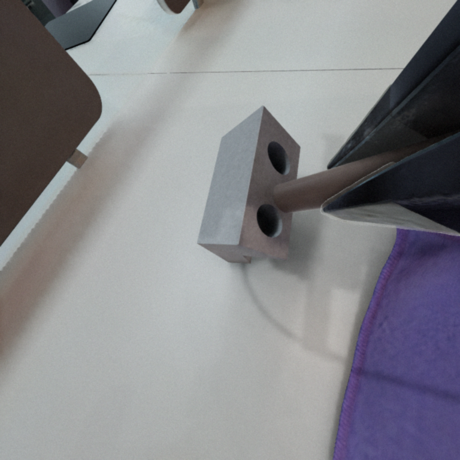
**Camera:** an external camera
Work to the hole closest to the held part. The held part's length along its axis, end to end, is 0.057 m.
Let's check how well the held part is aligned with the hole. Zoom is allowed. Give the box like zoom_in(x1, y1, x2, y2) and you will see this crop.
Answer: zoom_in(230, 130, 360, 260)
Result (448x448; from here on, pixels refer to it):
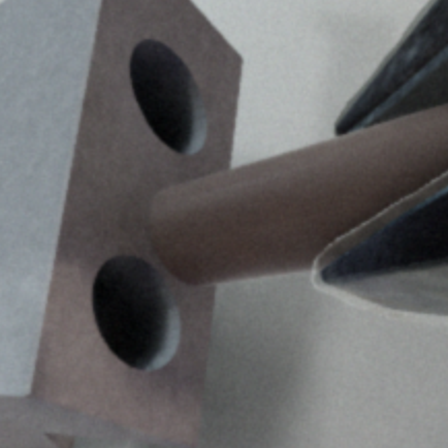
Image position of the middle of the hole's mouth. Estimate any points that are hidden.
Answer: (139, 313)
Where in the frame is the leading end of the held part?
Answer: (183, 239)
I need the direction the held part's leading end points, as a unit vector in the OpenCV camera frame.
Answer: [-0.62, 0.04, 0.79]
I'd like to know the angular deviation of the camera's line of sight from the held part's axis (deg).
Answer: 57 degrees
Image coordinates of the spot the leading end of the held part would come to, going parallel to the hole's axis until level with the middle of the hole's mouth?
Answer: (145, 247)
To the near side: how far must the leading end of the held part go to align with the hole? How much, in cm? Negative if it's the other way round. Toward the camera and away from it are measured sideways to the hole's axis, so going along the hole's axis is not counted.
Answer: 0.35
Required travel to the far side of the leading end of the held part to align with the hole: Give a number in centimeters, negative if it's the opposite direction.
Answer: -0.35
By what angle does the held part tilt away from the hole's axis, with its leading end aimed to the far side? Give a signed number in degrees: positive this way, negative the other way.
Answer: 1
